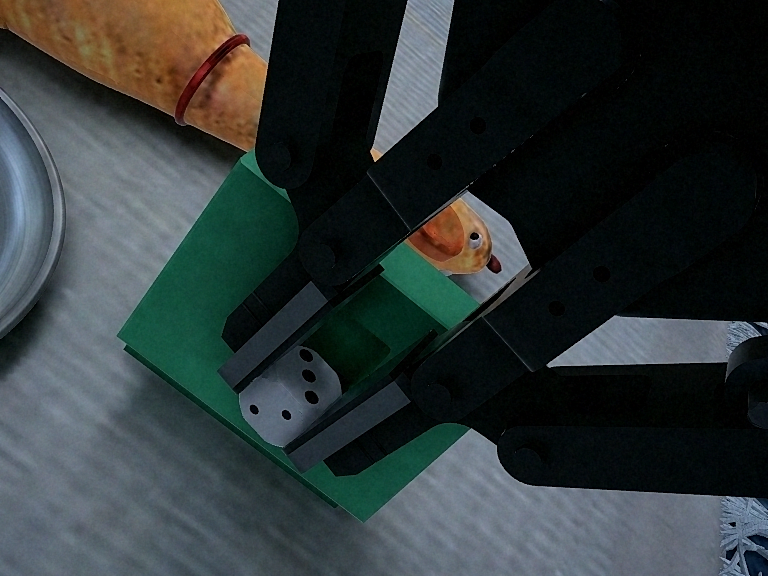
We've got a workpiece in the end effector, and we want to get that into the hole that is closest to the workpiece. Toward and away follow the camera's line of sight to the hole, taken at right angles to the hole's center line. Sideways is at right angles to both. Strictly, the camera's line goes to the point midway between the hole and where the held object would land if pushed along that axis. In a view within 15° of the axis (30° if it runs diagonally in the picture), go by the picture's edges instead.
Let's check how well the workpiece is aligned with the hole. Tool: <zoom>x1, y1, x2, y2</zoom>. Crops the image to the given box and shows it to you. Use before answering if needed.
<zoom>200, 270, 440, 510</zoom>
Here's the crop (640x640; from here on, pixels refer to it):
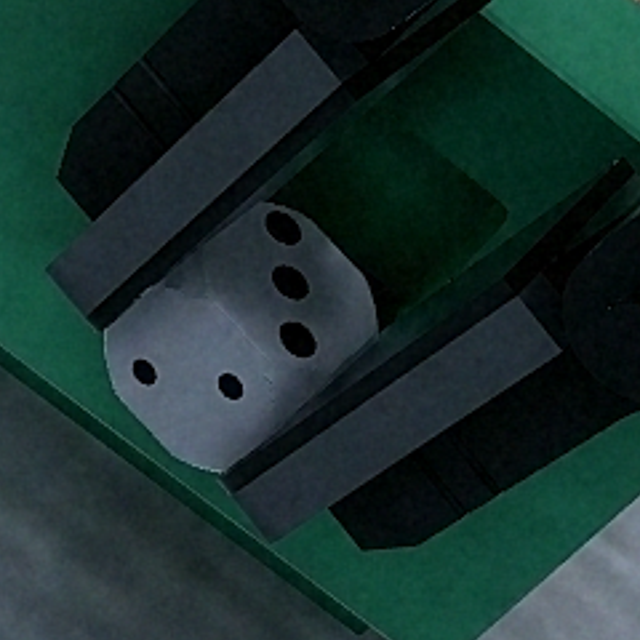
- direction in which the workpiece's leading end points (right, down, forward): [0.45, -0.32, 0.83]

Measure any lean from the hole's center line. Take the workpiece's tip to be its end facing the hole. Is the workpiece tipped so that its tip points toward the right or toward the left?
Its tip points toward the right.

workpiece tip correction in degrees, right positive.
-15.0

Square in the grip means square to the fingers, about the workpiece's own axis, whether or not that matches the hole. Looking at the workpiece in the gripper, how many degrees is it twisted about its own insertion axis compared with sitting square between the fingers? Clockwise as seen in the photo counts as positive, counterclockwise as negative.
-6.8°
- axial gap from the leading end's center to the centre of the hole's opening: 9 mm
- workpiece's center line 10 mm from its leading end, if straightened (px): (257, 359)
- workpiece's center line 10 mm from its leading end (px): (229, 346)
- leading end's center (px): (293, 295)

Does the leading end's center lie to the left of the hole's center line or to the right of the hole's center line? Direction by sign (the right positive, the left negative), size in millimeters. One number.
-1

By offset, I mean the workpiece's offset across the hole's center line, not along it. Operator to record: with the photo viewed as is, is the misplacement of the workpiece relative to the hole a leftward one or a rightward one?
Leftward
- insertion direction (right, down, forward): [0.21, -0.42, 0.88]

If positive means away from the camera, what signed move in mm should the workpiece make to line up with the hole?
-4 mm
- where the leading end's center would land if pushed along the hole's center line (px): (324, 239)
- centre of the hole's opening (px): (350, 212)
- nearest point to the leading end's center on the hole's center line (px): (320, 267)

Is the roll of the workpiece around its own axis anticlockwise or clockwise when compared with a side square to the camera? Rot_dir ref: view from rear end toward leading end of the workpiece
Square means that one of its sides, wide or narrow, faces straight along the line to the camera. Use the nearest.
anticlockwise
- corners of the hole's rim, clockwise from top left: (322, 59), (515, 212), (376, 355), (192, 211)
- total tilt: 15.3 degrees
